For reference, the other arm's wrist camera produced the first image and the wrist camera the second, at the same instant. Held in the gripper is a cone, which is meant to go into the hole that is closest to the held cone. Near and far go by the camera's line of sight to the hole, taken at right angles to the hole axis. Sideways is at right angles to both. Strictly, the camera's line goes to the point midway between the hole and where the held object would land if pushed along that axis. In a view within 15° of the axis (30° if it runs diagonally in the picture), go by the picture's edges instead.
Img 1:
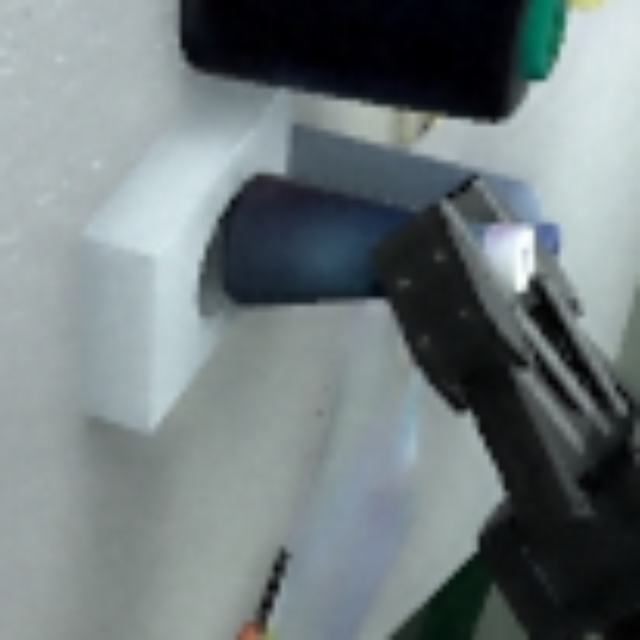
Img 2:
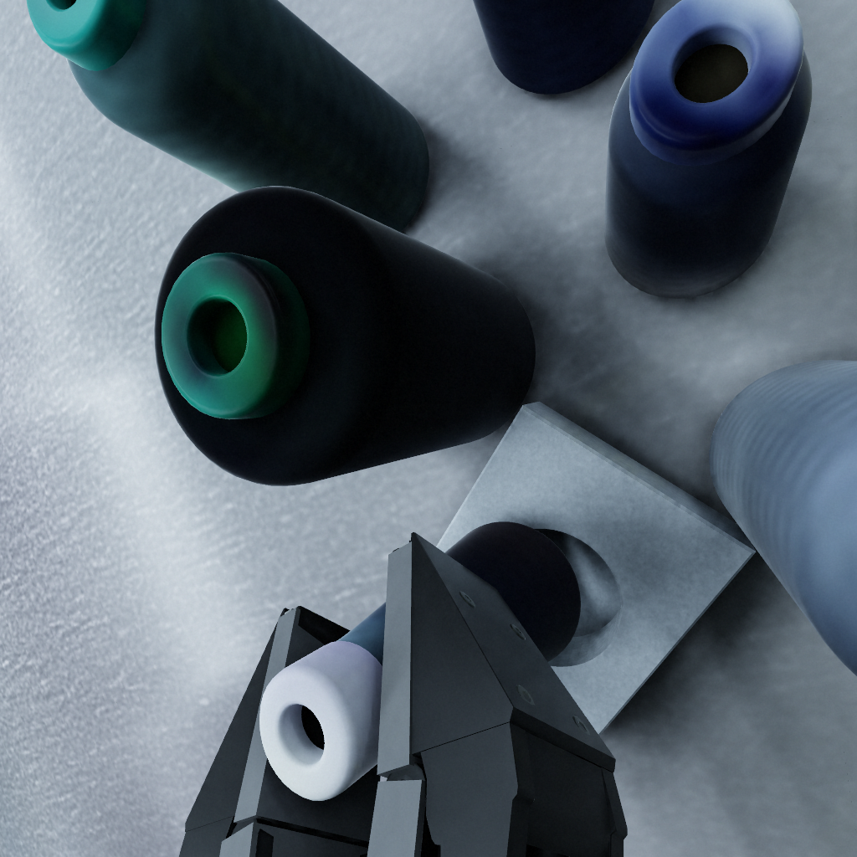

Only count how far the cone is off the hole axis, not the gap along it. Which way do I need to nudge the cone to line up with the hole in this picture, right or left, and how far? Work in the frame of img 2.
Right, 9.8 mm

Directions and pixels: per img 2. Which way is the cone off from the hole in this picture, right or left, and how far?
Left, 9.8 mm

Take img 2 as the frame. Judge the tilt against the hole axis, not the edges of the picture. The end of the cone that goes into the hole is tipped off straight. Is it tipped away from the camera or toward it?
away

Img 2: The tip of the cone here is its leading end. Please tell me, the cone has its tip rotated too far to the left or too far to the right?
Too far to the right.

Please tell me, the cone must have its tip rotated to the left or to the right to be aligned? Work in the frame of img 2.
To the left.
